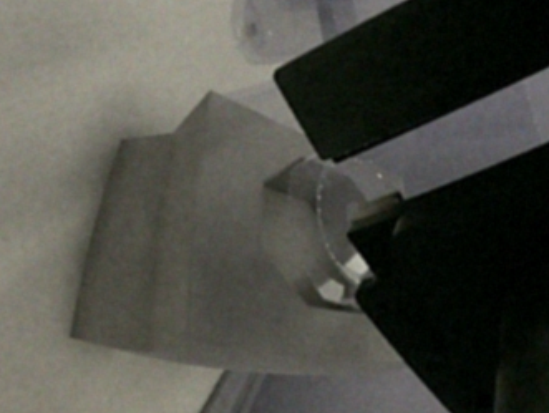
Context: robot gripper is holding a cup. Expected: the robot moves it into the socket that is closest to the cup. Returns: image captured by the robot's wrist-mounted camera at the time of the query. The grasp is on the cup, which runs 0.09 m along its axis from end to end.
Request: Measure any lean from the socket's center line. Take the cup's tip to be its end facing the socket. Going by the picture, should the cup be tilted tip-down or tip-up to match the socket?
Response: tip-down
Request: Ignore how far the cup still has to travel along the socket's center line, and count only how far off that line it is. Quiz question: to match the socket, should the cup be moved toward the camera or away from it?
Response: Away from it
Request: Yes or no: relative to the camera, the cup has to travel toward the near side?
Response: No
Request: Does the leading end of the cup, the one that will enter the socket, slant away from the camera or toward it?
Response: toward
